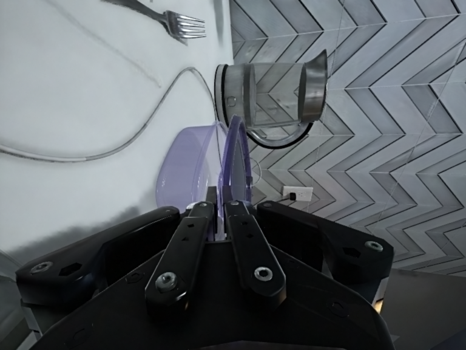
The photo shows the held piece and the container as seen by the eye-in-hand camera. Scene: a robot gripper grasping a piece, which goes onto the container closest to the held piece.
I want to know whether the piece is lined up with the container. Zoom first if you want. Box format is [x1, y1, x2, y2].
[80, 60, 360, 340]
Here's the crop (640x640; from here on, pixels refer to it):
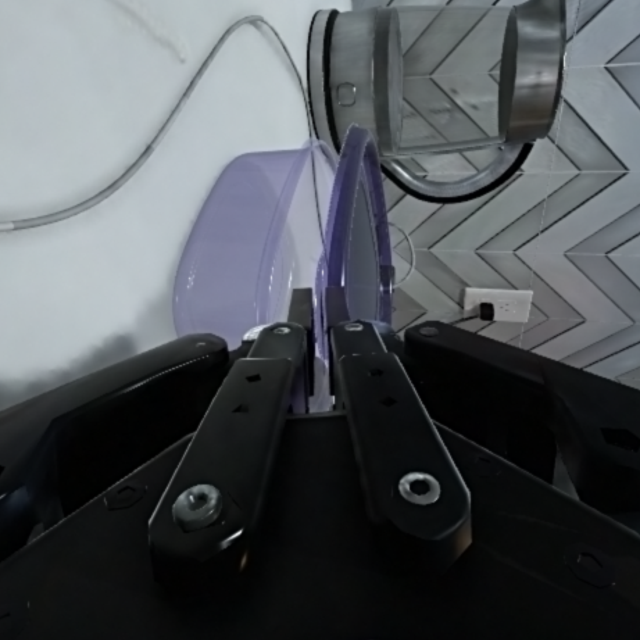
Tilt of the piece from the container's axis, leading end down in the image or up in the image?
down
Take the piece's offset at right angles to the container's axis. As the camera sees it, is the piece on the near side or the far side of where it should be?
the near side
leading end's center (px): (361, 286)
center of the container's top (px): (325, 284)
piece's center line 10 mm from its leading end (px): (377, 286)
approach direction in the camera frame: [-0.98, -0.03, 0.22]
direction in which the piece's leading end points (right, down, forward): [-0.98, 0.03, 0.20]
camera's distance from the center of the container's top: 28.0 cm
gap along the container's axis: 27.7 mm
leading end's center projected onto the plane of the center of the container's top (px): (318, 284)
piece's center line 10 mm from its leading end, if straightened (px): (377, 287)
